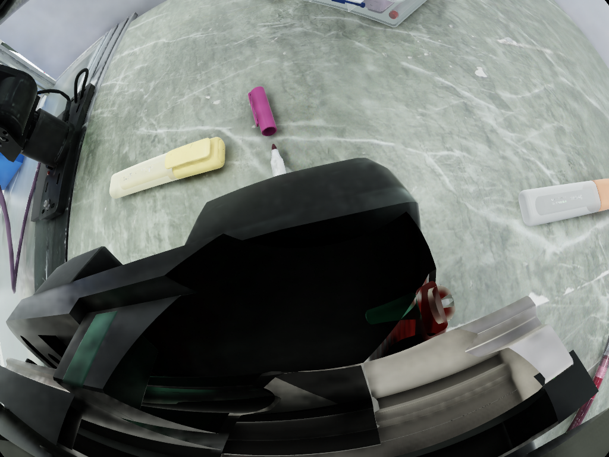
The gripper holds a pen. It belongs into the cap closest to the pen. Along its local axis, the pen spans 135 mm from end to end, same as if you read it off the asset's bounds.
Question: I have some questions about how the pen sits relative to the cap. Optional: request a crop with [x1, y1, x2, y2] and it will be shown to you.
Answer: [210, 100, 310, 200]
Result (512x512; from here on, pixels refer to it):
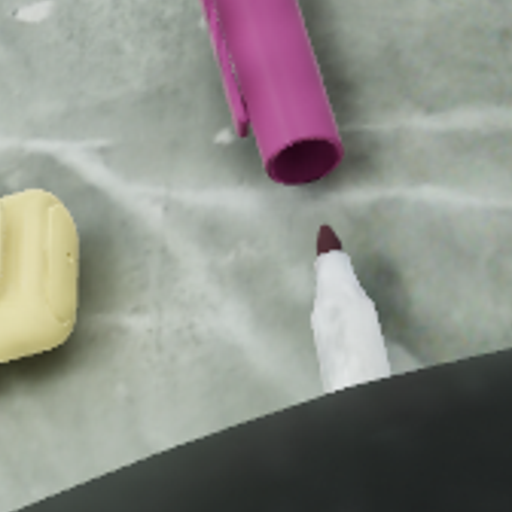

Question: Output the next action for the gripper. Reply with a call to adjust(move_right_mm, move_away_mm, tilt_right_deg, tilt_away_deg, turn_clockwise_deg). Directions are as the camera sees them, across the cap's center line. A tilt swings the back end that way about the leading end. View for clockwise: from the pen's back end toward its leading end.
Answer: adjust(0.1, 3.2, 4, 3, 0)
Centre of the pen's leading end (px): [324, 225]
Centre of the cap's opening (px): [305, 161]
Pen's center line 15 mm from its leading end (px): [344, 322]
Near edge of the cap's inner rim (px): [299, 141]
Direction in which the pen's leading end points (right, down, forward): [-0.22, -0.93, 0.28]
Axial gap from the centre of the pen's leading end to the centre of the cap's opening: 13.0 mm
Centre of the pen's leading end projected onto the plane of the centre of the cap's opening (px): [300, 148]
